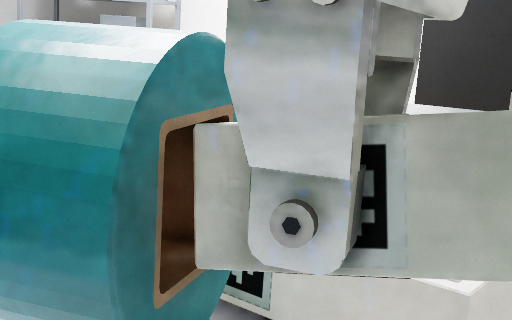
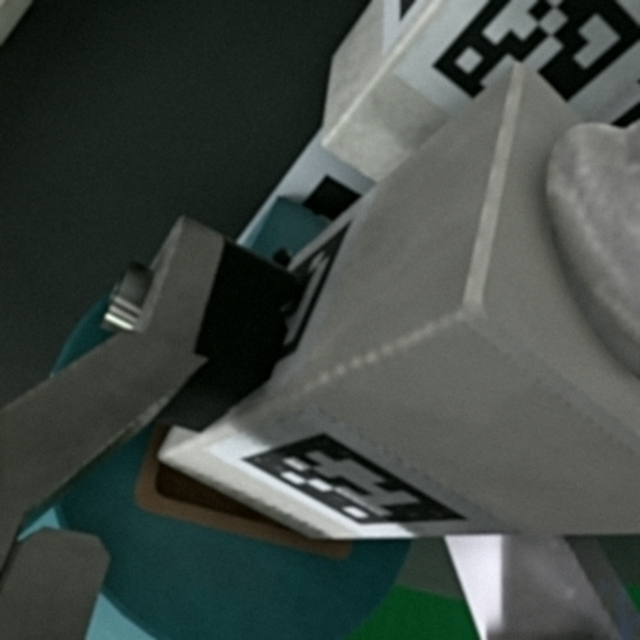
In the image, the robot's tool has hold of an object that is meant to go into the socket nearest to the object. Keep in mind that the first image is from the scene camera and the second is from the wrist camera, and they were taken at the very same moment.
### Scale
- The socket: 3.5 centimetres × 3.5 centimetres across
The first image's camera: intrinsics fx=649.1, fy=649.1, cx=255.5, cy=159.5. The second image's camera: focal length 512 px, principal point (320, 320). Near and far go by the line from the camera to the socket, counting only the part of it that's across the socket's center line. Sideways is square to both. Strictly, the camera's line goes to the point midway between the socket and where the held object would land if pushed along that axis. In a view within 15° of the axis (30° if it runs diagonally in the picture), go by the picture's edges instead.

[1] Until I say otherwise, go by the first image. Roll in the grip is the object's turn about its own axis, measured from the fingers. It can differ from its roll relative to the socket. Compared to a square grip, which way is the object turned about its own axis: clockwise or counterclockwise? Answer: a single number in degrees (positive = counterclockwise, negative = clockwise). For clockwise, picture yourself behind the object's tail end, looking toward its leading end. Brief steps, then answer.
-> Across its leading end, its midline runs from (221, 127) to (222, 259)
Square in the fingers, that would run from (216, 128) to (227, 256)
So it's rolled about 11° clockwise
=> -11
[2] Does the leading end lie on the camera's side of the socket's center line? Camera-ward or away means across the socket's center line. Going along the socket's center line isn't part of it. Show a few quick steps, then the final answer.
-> The first image: leading end at (221, 193), socket at (197, 197)
The second image: leading end at (272, 418), socket at (268, 424)
Let g be the gap along the axis, d the offset away from the first image's camera, and s the offset downward in the first image
s ≈ -1.8 mm
In the first image it looks 5.3 mm out along the axis: 0.92 g + 0.39 d = 5.3
In the second image it looks -0.4 mm across the axis (down is positive): -0.91 d - 0.42 s = -0.4
Solving: g = 5.2 mm, d = 1.3 mm
=> no
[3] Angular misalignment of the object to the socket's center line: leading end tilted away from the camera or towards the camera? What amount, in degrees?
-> 3 degrees away
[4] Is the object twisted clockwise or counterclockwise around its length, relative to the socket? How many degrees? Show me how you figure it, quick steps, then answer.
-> Across its leading end, its midline runs from (221, 127) to (222, 259)
Matched to the socket, that would run from (216, 128) to (227, 256)
So it's rolled about 10° clockwise
=> 10 degrees clockwise
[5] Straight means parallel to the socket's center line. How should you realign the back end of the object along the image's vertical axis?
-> Tilt it down
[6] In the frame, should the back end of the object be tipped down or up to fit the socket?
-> down
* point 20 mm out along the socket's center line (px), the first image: (281, 211)
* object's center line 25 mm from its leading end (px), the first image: (328, 193)
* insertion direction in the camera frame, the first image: [-0.94, -0.13, 0.31]
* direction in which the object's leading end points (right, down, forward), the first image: [-0.93, 0.02, 0.35]
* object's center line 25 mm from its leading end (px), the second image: (356, 384)
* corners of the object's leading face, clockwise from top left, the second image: (236, 307), (361, 389), (312, 539), (155, 458)
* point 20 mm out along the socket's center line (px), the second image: (327, 382)
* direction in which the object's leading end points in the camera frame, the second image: [-0.53, 0.34, 0.78]
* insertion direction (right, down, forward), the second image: [-0.53, 0.47, 0.70]
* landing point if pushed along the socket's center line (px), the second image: (259, 428)
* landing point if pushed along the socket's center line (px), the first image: (200, 190)
